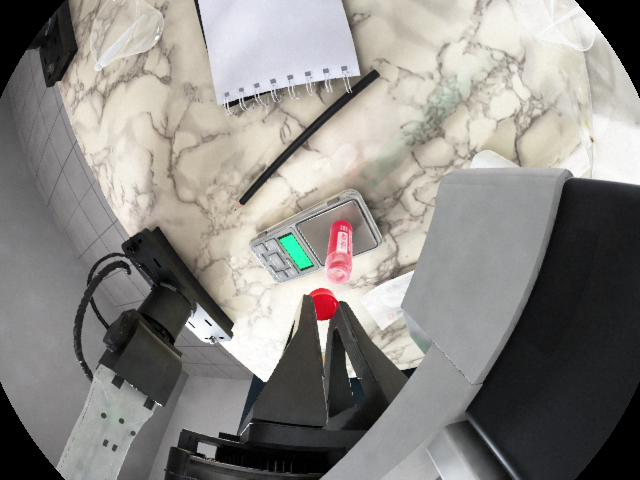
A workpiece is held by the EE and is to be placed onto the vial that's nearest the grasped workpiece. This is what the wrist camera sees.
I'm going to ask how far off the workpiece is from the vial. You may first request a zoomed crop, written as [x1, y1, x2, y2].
[270, 240, 370, 340]
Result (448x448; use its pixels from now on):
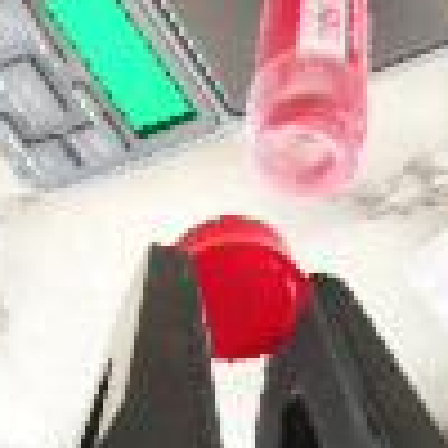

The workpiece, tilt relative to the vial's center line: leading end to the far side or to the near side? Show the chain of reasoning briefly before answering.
Leading end at (229, 266)
10 mm back along its center line: (236, 311)
If it were straight, that would be at (220, 324)
The difference has a component of 12.2 px to the near side
At about 5.2 px/mm, that's 12.2 / 5.2 = 2.3 mm
Its back end leans asin(2.3 / 10) = 13° that way, so its leading end points to the far side
Answer: far side

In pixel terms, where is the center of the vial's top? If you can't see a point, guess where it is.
(305, 162)

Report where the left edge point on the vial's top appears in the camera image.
(251, 156)

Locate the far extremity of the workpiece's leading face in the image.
(226, 315)

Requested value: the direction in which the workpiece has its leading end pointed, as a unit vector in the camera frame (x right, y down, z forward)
[-0.09, -0.34, 0.94]

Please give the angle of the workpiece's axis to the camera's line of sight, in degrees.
35 degrees

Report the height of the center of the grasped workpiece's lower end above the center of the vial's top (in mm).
23.4 mm

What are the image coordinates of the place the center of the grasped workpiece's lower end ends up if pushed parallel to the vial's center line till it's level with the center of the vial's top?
(246, 148)
